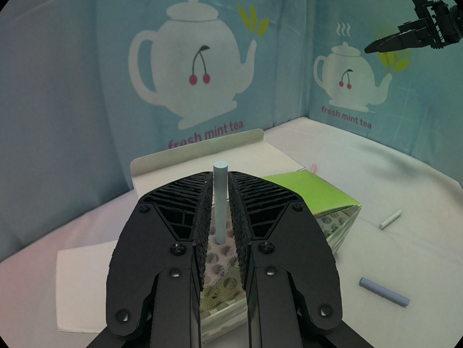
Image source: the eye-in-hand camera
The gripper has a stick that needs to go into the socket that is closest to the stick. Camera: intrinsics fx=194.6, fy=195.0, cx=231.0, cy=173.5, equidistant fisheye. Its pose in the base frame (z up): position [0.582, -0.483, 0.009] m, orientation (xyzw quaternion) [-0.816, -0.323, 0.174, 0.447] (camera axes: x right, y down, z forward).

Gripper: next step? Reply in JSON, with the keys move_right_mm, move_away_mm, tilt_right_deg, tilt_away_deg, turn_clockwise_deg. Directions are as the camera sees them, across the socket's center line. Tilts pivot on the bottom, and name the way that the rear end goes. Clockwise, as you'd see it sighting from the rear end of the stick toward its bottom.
{"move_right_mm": -0.1, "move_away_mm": 0.2, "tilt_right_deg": -2, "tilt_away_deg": 0, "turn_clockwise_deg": 0}
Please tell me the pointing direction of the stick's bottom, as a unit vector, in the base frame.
[-0.02, -0.01, -1.00]
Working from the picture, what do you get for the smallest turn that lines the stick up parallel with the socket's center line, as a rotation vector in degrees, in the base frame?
[1, -1, 0]
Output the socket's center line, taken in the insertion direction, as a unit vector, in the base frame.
[0.00, 0.00, -1.00]
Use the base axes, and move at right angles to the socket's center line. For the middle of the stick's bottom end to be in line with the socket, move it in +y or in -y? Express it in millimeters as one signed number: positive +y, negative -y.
0.1
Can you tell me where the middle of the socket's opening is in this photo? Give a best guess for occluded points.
(220, 240)
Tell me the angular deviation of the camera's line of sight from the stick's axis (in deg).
37
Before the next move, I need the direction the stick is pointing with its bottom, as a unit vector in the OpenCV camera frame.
[-0.03, 0.84, 0.54]
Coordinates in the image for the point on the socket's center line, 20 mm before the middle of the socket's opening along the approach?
(219, 224)
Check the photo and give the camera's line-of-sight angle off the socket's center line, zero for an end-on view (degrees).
38
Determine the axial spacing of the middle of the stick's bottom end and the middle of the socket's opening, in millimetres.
0.6
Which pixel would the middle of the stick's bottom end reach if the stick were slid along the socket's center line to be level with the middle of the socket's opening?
(220, 240)
